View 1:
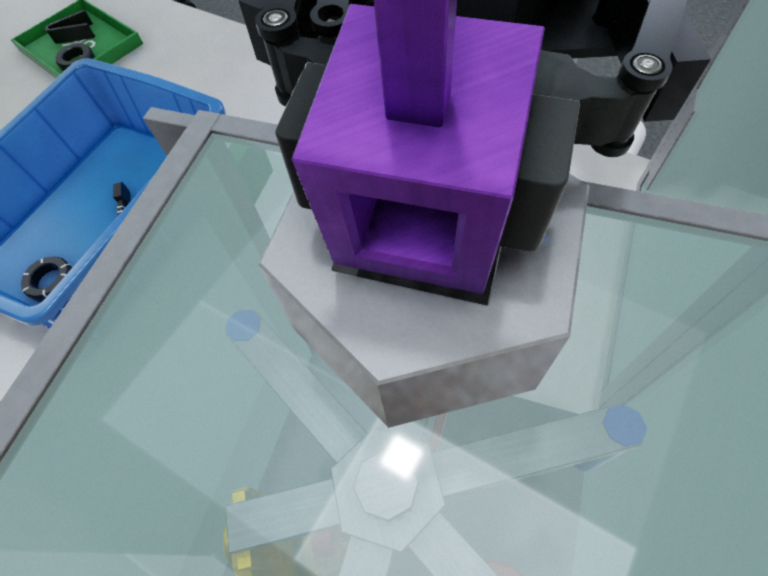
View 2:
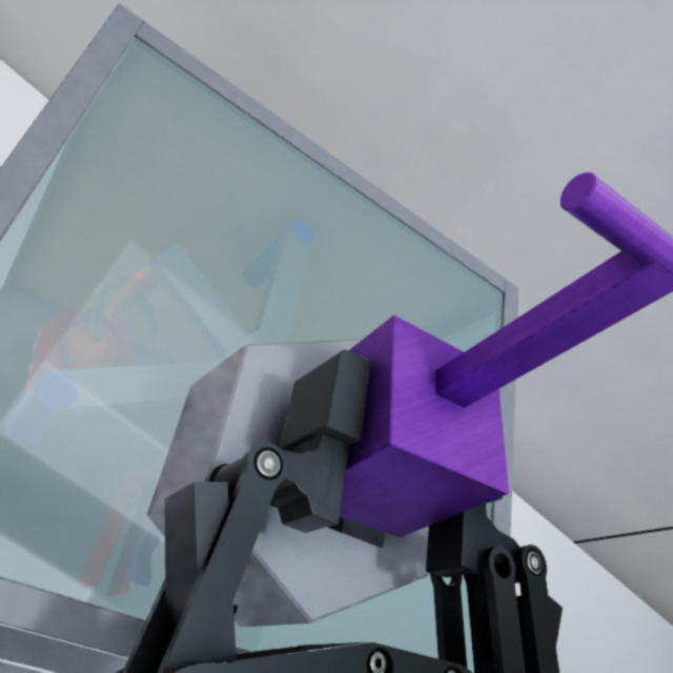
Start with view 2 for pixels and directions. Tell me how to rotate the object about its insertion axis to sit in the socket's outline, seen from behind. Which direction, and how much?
Clockwise, 2 degrees

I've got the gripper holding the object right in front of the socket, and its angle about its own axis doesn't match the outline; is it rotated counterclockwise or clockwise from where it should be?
It's rotated 2° counterclockwise from where it should be.

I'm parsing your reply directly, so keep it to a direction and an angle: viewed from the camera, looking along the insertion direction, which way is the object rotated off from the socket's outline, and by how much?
counterclockwise 2°

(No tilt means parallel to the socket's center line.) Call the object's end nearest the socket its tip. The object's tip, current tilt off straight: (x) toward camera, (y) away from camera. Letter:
x

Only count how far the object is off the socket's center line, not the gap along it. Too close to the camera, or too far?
Too far.

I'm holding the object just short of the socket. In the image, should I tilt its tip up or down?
Up

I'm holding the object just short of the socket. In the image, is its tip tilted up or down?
Down
